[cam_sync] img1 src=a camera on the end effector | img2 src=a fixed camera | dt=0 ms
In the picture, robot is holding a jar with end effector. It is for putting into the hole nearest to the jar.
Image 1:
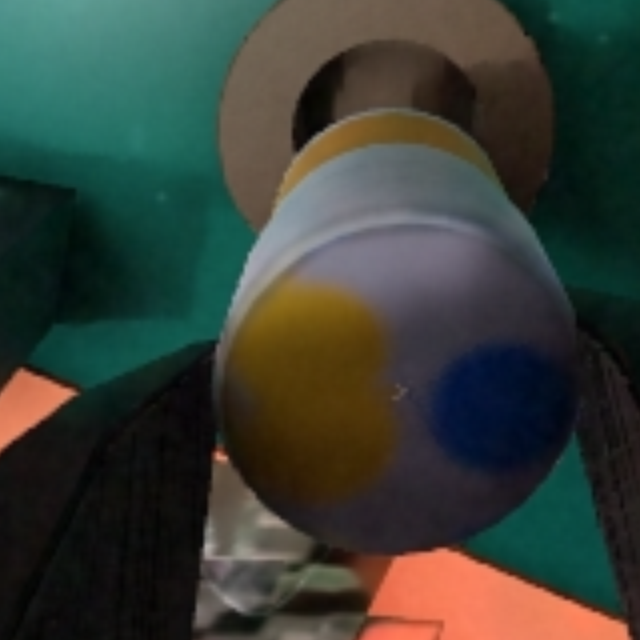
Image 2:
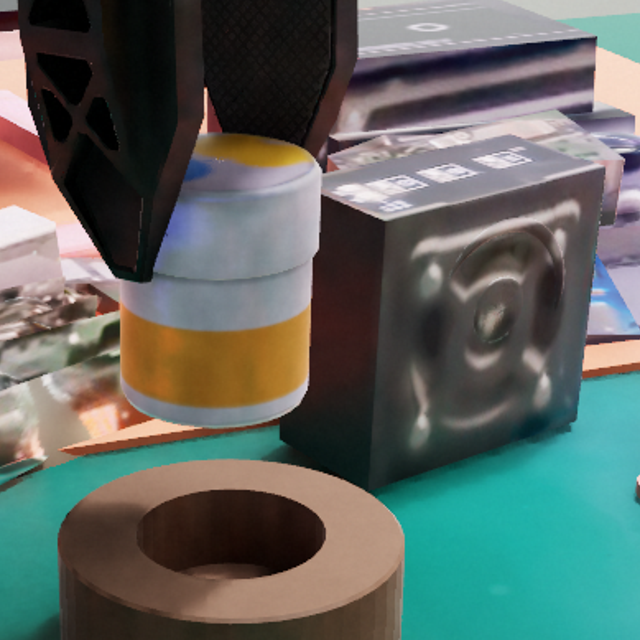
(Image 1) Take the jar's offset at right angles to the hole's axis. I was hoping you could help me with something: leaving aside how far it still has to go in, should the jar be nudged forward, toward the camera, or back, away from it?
forward
